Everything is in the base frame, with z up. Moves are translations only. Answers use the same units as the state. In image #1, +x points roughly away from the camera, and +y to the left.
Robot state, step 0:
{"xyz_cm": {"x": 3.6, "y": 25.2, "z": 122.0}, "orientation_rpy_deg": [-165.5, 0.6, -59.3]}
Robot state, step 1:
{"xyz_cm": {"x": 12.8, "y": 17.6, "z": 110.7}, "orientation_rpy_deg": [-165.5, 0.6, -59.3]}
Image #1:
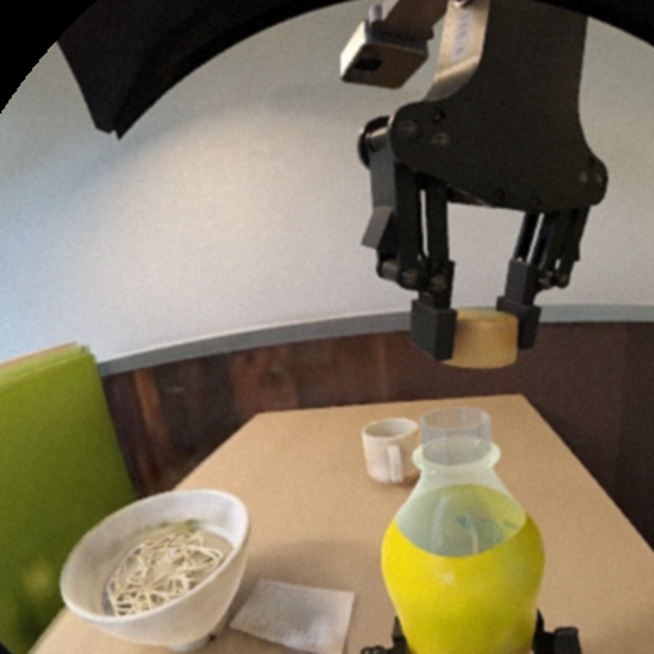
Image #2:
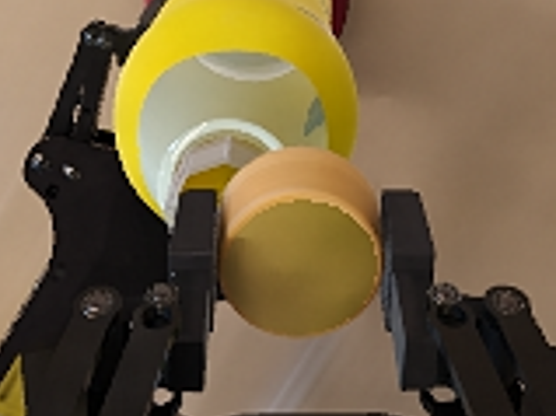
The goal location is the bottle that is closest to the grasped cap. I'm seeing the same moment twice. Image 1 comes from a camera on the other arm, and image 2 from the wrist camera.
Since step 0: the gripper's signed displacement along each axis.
{"x": 9.2, "y": -7.6, "z": -11.3}
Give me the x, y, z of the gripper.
{"x": 12.8, "y": 17.6, "z": 110.7}
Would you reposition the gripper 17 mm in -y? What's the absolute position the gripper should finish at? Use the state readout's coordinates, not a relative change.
{"x": 12.8, "y": 15.9, "z": 110.7}
